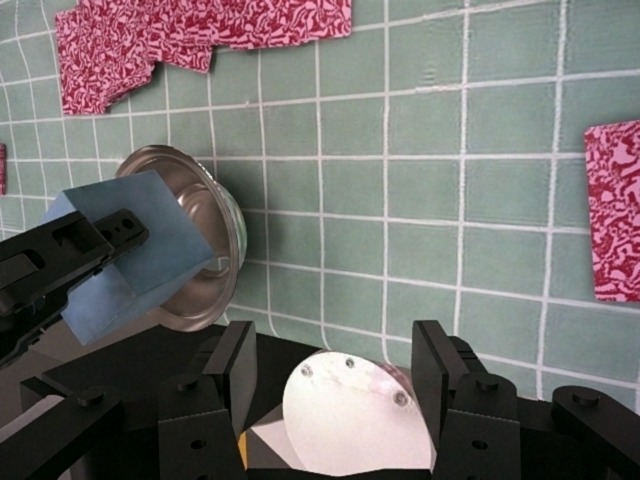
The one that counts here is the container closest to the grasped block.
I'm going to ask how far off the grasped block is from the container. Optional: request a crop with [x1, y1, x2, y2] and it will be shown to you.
[0, 20, 370, 390]
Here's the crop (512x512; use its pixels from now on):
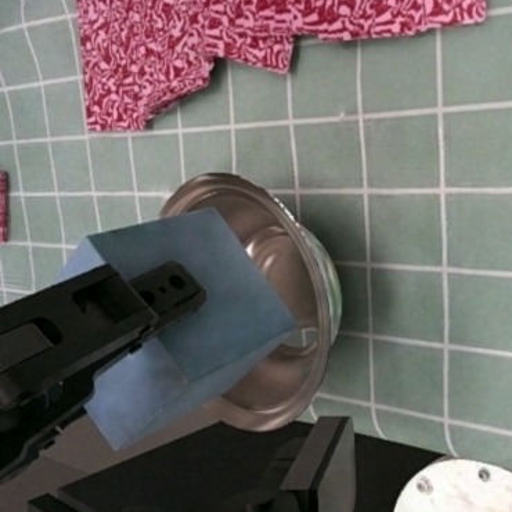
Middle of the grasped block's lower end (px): (221, 302)
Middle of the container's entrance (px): (230, 306)
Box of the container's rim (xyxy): [148, 177, 326, 426]
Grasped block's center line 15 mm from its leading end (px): (198, 311)
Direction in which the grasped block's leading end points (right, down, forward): [0.45, -0.28, 0.85]
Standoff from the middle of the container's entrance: 11.4 mm
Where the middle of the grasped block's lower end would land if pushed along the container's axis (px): (239, 298)
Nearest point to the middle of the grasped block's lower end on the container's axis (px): (212, 310)

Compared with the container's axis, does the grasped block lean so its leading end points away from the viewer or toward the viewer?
Away

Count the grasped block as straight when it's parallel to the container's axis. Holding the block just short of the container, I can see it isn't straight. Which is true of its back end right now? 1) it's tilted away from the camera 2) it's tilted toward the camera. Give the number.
2

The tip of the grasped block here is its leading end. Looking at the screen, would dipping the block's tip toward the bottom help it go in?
Yes

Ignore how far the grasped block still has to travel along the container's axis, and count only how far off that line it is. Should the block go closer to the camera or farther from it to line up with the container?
Farther

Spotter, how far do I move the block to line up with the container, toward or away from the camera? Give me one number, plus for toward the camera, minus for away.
-8.1 mm
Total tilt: 7 deg
